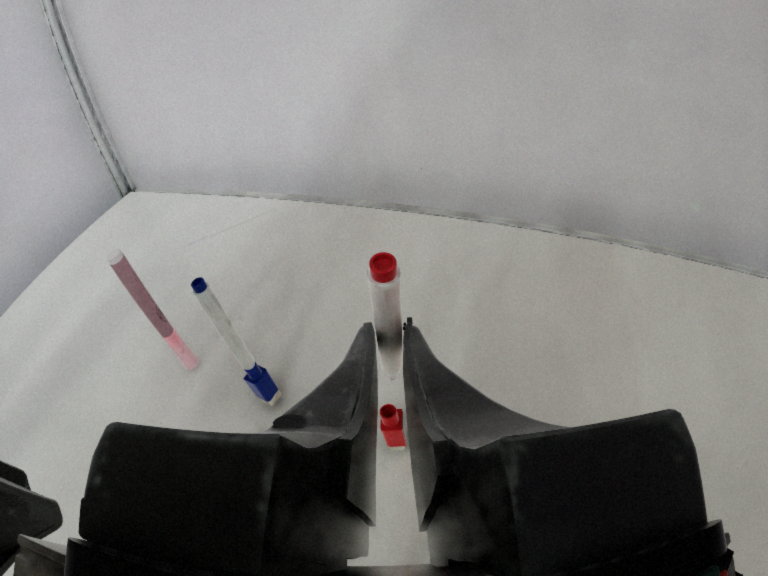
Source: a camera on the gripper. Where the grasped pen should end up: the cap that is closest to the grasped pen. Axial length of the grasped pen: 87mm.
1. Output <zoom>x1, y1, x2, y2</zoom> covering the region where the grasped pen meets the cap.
<zoom>330, 320, 460, 450</zoom>
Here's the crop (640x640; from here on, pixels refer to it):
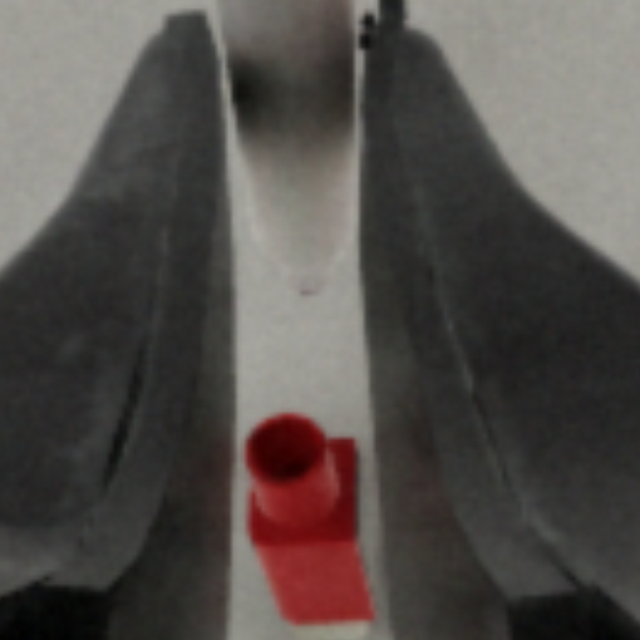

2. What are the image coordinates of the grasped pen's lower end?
(309, 283)

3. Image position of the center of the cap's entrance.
(285, 449)

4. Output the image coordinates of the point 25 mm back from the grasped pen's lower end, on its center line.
(300, 175)

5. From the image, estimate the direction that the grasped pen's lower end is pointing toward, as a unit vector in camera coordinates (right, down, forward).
[0.05, 0.56, 0.83]

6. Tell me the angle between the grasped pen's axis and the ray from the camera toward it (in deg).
21.1

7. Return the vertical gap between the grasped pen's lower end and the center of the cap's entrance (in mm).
30

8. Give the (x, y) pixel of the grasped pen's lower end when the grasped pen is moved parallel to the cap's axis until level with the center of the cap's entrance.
(345, 433)

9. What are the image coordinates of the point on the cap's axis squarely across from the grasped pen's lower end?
(241, 301)

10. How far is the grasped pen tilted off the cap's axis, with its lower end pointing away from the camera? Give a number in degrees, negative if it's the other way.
12.8

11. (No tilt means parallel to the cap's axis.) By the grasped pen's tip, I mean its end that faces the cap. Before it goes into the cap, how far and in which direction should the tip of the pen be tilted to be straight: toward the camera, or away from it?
12.8° toward the camera

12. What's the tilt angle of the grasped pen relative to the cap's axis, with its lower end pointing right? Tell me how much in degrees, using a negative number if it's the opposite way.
-2.6

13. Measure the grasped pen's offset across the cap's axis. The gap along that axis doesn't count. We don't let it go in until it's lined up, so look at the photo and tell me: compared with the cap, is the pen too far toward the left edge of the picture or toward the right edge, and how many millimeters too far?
Toward the right edge, 7 mm
